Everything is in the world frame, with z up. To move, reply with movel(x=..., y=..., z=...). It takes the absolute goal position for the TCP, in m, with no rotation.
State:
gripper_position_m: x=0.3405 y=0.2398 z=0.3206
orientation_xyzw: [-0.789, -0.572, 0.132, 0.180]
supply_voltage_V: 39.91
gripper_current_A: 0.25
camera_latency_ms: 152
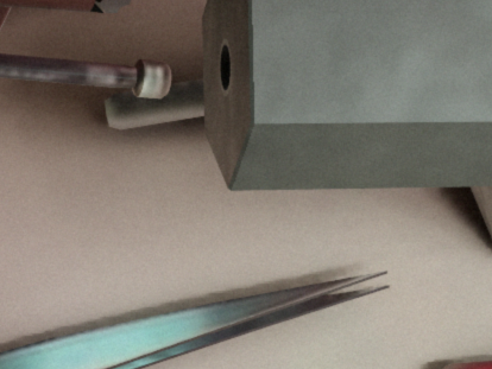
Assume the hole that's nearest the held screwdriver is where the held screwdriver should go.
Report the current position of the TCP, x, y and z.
x=0.3405 y=0.2398 z=0.3206
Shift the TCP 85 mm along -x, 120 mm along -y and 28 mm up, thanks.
movel(x=0.2555, y=0.1198, z=0.3486)
